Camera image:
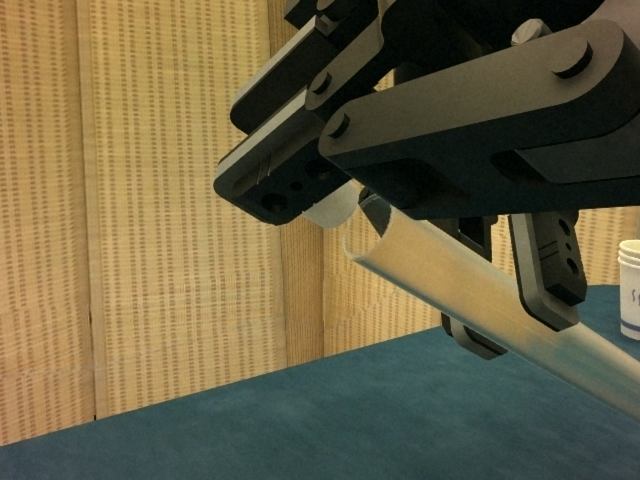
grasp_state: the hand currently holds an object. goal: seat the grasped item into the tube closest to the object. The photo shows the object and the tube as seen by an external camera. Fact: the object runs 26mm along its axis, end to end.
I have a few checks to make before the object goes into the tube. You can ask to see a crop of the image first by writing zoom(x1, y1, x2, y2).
zoom(300, 140, 420, 260)
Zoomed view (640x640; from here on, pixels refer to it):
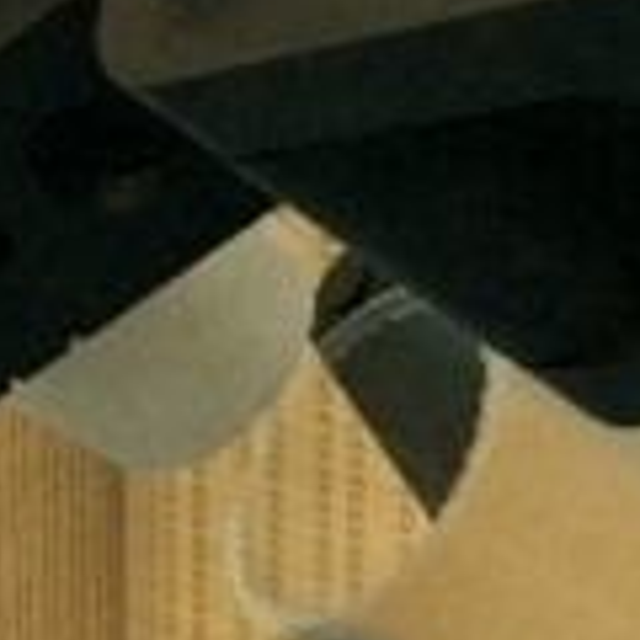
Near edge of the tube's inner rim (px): [435, 507]

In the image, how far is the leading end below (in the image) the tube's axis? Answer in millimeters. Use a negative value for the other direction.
0

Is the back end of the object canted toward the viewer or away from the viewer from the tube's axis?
Toward

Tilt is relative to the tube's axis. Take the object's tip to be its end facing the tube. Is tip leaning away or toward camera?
away
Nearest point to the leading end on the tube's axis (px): [280, 411]
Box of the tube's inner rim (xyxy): [234, 299, 479, 614]

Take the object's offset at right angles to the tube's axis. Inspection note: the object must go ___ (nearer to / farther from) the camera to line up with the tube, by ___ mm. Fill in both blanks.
Nearer to, 9 mm
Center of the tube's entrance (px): [353, 456]
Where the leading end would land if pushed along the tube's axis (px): [285, 404]

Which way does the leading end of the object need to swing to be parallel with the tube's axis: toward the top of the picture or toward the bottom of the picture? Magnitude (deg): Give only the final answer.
Up, 6 deg

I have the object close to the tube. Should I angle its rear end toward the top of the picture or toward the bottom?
Bottom
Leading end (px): [215, 361]
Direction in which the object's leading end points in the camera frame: [0.68, 0.50, 0.54]
